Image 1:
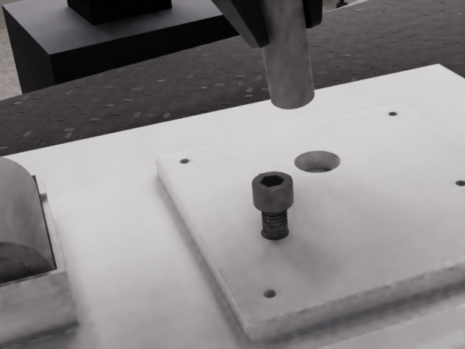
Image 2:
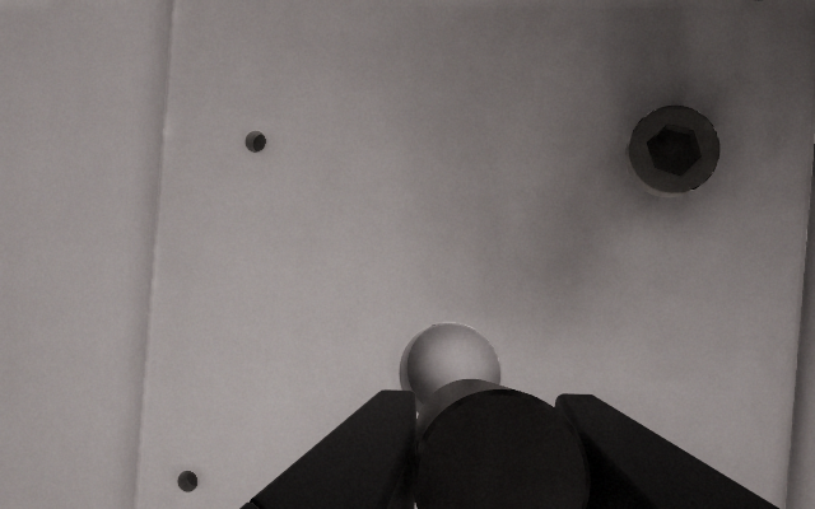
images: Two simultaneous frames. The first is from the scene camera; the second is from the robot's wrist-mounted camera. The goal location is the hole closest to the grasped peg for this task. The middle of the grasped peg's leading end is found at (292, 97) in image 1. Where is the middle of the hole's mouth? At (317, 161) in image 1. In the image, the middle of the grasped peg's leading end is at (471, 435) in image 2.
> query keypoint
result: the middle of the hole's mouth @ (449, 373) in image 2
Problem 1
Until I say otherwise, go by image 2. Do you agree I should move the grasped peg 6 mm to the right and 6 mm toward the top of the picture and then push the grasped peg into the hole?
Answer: Not yet. That move goes the wrong way. Swing the grasped peg's back end 8.9° to the left and 5.9° toward the bottom of the picture, pivoting on its leading end. Move the grasped peg 6 mm to the left and 6 mm toward the top of the picture. Then guide it straight in.
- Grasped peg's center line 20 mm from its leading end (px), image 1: (285, 49)
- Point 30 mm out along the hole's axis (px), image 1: (315, 87)
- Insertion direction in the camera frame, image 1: [0.08, 0.87, 0.48]
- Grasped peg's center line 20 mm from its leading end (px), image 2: (480, 449)
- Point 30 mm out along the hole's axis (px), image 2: (423, 398)
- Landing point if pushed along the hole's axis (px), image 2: (486, 408)
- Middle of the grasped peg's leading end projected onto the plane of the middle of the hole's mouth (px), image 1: (295, 159)
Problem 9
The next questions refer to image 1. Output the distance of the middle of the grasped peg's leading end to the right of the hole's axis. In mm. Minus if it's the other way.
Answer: -8
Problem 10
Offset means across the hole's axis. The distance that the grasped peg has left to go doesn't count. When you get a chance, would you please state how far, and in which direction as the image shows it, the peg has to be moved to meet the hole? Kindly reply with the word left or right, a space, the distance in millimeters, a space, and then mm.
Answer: right 8 mm
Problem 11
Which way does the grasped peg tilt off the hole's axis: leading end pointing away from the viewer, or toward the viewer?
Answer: Away
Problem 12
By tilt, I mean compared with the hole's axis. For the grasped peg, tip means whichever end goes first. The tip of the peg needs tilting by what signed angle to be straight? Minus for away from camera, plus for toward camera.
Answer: +9.4°
